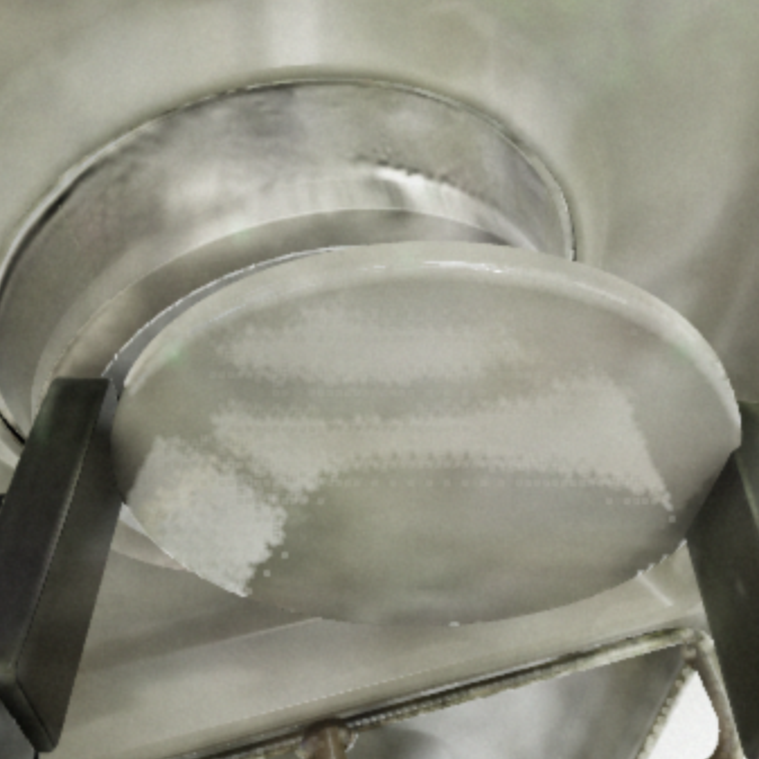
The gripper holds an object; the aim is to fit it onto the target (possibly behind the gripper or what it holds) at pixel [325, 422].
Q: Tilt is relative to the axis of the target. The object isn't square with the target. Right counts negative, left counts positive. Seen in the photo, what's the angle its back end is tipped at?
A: 15°

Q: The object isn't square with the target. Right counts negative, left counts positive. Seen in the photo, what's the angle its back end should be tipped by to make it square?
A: -15°

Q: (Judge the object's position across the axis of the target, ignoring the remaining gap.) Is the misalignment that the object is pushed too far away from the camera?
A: No

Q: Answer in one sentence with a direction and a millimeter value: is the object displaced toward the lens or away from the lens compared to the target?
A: It is displaced 5 mm toward the lens.

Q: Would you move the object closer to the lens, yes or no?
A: No

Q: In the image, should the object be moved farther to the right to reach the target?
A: No

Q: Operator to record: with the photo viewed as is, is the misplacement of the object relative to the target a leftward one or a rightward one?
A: Rightward
